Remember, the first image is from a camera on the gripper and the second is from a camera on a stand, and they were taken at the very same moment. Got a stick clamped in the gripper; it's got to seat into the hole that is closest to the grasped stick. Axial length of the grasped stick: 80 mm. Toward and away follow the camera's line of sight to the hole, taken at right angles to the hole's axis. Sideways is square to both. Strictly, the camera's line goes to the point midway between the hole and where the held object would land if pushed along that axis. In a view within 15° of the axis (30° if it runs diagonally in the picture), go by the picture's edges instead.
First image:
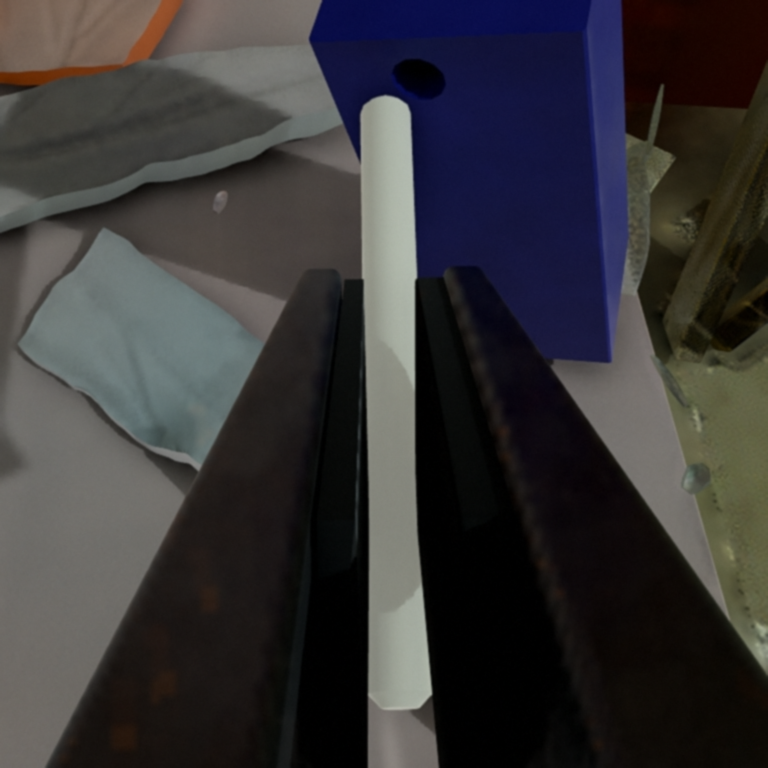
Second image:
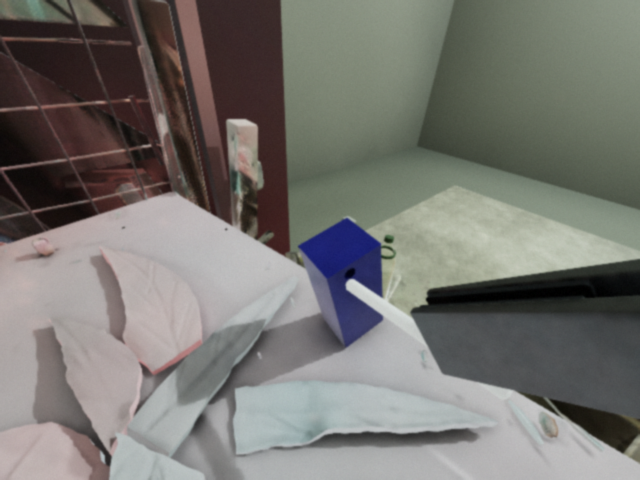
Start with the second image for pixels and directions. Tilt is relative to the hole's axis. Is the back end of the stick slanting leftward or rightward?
It slants rightward.
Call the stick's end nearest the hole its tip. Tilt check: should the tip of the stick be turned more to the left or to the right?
right
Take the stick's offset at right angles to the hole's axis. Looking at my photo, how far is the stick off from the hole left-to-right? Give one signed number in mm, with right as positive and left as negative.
-4.4 mm
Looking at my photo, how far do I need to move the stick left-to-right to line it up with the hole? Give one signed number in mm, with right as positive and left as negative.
+4.4 mm
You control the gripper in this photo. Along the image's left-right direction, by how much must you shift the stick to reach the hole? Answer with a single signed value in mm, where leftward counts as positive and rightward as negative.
-4.4 mm
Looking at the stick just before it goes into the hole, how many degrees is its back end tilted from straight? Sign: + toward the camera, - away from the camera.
-8.7°
